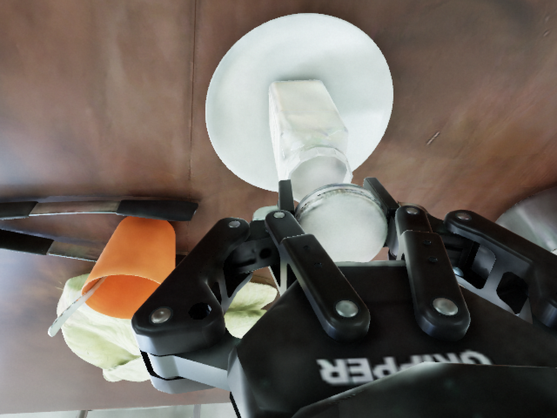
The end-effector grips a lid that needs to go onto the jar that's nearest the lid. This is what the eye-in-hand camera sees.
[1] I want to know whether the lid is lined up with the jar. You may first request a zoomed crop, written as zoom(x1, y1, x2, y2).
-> zoom(210, 60, 420, 270)
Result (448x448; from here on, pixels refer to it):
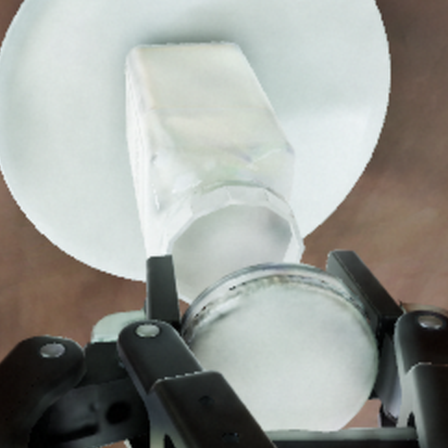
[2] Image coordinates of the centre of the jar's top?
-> (233, 259)
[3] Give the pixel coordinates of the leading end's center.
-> (270, 351)
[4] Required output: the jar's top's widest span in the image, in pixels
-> 143
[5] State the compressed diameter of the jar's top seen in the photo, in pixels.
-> 107
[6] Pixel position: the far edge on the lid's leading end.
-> (294, 425)
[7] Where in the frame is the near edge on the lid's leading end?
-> (243, 266)
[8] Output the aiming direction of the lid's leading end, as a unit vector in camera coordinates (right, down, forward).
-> [-0.01, -0.48, 0.88]
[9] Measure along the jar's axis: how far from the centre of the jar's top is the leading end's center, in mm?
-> 37.4 mm
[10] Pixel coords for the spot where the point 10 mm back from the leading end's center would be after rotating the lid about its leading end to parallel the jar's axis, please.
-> (281, 385)
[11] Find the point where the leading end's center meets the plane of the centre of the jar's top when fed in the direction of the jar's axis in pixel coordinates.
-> (236, 249)
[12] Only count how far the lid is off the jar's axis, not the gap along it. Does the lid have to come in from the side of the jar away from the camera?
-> No
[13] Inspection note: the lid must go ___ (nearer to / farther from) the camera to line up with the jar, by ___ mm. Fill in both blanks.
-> Farther from, 3.0 mm
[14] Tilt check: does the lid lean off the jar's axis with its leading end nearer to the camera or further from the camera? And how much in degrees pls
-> 16° further
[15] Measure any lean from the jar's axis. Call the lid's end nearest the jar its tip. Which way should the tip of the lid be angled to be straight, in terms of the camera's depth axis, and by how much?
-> Toward the camera, 16°
